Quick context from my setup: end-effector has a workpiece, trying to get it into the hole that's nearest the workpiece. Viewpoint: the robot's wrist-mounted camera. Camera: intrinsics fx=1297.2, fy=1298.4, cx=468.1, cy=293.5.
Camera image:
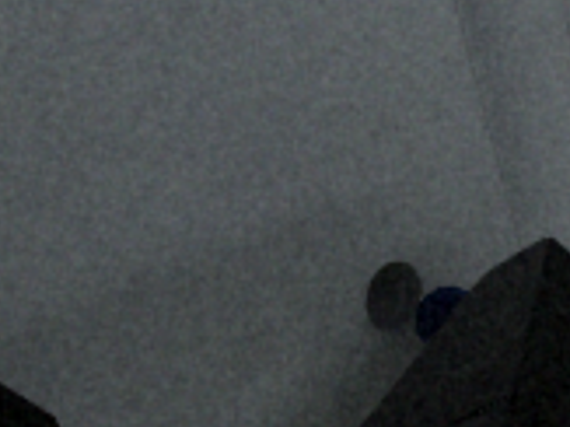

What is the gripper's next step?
Swing the workpiece's back end 12 degrees away from the camera, pivoting on its leading end. Move the workpiece 1 mm up in the image and 5 mm toward the camera. Then guide it straight in.
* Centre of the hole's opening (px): [394, 296]
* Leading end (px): [442, 316]
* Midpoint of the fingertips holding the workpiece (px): [562, 300]
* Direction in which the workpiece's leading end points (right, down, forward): [-0.51, -0.16, 0.84]
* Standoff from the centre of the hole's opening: 5 mm
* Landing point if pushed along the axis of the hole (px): [419, 309]
